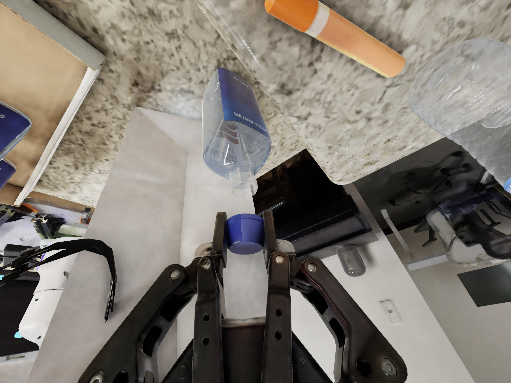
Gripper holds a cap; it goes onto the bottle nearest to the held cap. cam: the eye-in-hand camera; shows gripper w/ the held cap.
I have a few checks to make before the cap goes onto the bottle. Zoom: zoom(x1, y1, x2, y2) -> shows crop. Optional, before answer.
zoom(200, 160, 300, 260)
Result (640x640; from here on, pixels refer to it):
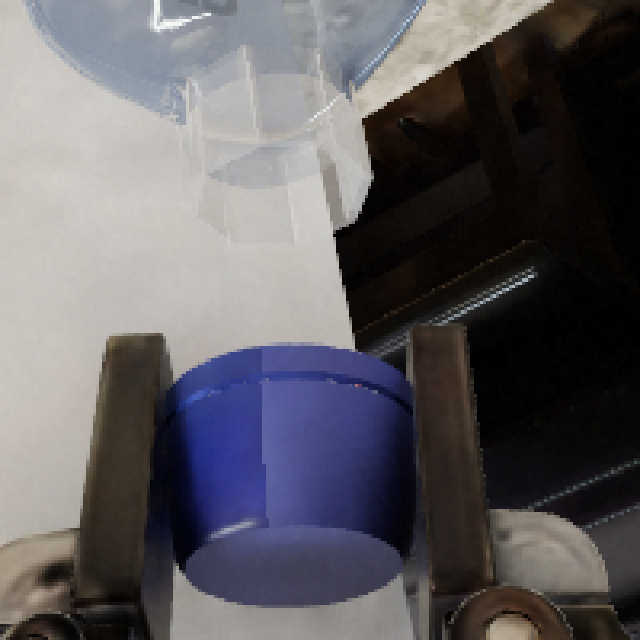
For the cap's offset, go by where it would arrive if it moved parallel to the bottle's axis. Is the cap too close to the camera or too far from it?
Too far
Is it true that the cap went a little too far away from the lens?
Yes
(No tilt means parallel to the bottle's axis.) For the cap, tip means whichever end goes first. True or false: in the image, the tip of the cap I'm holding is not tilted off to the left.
True
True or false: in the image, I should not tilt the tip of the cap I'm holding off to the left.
False
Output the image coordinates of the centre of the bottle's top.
[279, 198]
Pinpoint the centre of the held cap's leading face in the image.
[291, 402]
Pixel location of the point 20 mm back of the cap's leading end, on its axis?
[293, 556]
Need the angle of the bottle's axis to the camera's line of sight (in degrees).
53°
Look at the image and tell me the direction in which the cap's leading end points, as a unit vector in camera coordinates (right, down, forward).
[-0.05, -0.79, 0.61]
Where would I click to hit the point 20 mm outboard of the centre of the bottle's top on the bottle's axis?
[298, 322]
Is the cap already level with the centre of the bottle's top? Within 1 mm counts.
No
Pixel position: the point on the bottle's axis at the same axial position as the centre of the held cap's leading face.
[307, 384]
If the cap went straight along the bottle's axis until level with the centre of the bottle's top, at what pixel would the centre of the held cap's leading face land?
[265, 217]
